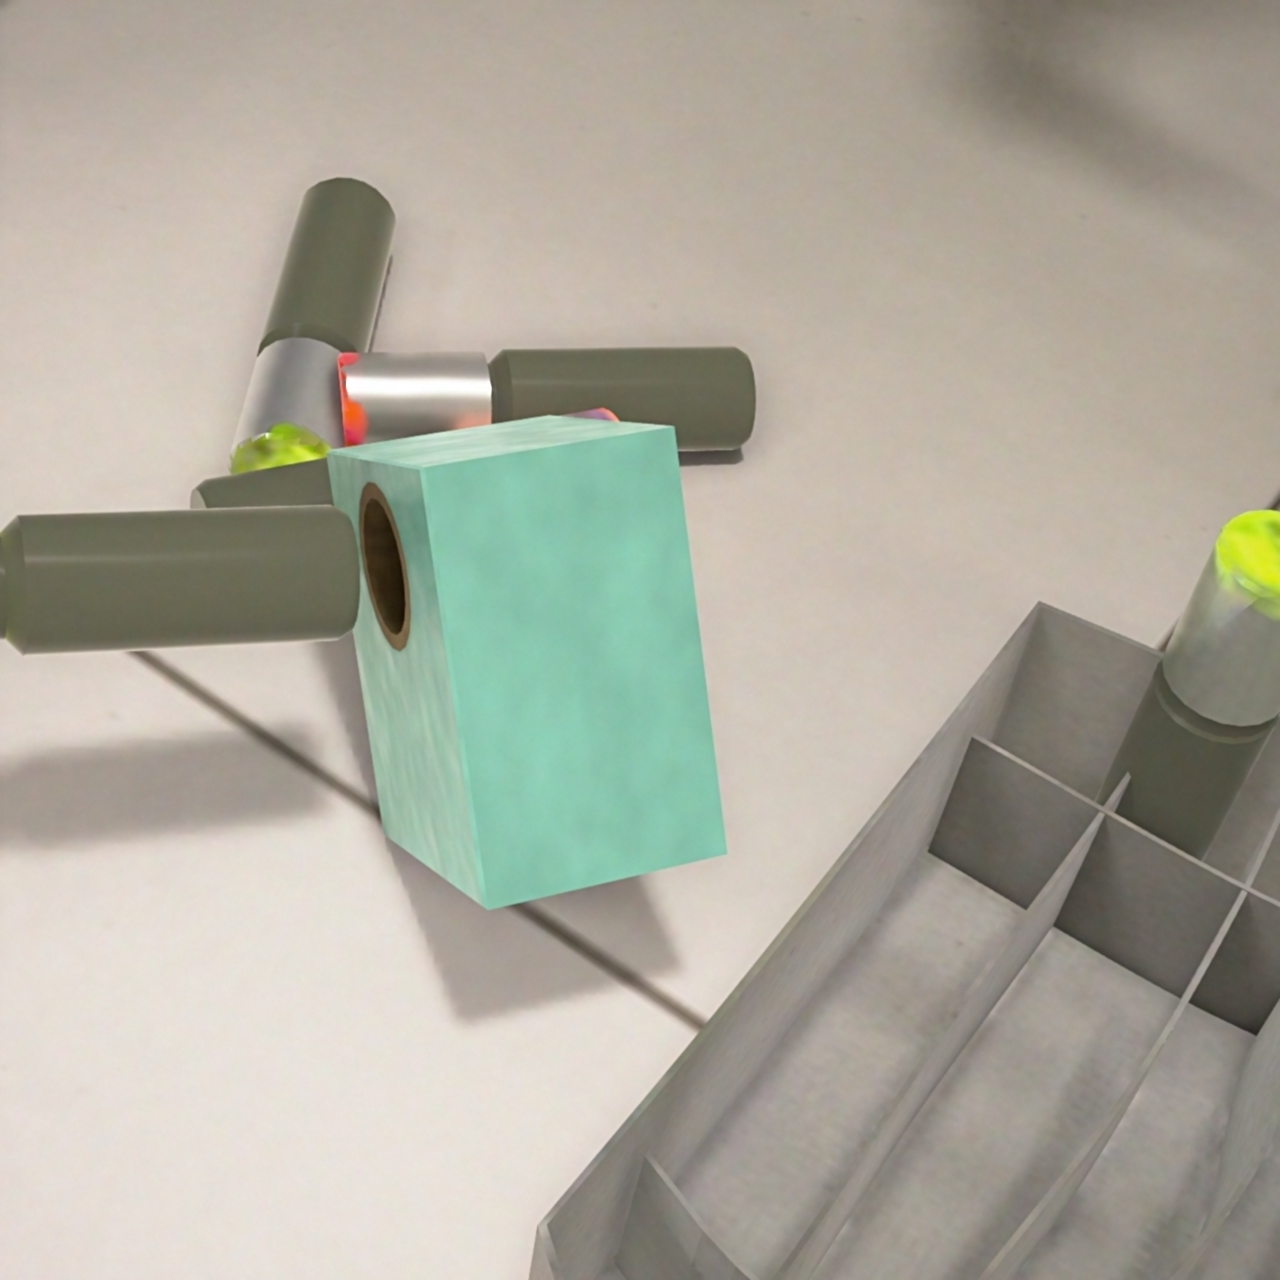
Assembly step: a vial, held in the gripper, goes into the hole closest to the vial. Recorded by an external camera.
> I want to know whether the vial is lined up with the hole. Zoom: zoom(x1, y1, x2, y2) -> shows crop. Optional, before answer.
zoom(0, 280, 590, 870)
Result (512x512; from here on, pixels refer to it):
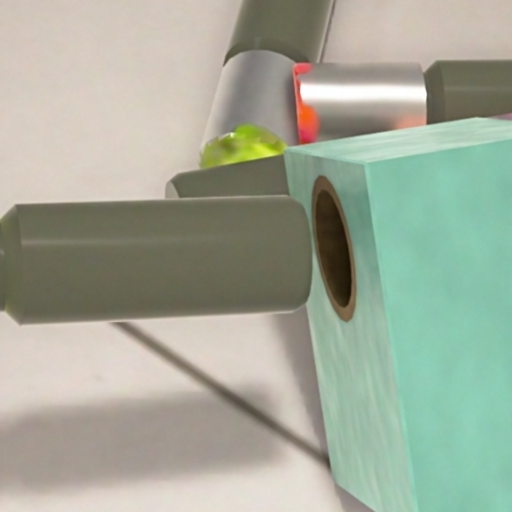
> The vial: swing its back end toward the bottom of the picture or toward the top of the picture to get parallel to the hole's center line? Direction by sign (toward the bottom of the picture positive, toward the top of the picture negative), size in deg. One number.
7
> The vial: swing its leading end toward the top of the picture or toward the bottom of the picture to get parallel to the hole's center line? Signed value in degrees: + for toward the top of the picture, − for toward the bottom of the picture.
7
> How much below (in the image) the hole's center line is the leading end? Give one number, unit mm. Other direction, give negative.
0
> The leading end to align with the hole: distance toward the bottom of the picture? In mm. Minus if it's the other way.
0
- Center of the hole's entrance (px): (333, 248)
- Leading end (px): (300, 253)
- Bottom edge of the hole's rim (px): (344, 308)
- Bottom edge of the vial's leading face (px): (303, 310)
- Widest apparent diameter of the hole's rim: 121 px
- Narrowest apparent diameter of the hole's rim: 30 px
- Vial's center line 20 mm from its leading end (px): (182, 258)
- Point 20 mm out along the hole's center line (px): (218, 269)
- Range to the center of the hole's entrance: 34.9 cm
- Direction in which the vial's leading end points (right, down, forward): [0.94, -0.05, 0.34]
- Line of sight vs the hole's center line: 76°
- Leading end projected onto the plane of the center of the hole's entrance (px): (333, 247)
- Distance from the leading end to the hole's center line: 0 mm
